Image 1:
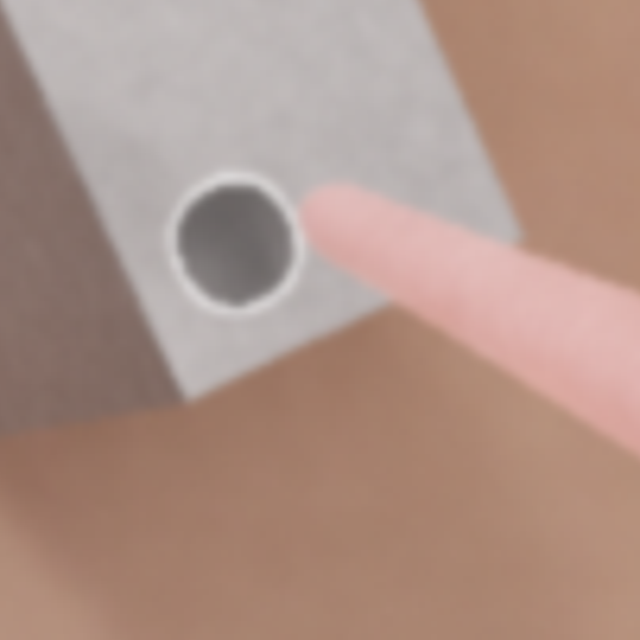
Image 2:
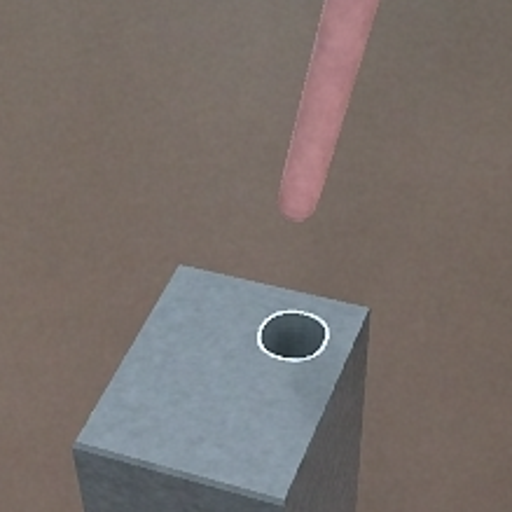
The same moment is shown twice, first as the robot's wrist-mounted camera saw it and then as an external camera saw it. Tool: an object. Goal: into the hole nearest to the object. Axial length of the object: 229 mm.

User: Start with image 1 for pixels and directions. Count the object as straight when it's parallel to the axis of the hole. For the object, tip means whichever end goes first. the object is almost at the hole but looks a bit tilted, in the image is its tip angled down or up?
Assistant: its tip is angled up.
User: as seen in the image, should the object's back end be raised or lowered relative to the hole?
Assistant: it should be raised.
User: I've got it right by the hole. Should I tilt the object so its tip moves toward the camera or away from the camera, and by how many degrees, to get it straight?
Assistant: Tip toward the camera, 9°
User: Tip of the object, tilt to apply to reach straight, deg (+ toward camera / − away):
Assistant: 9°
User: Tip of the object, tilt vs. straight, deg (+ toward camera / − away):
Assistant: -9°
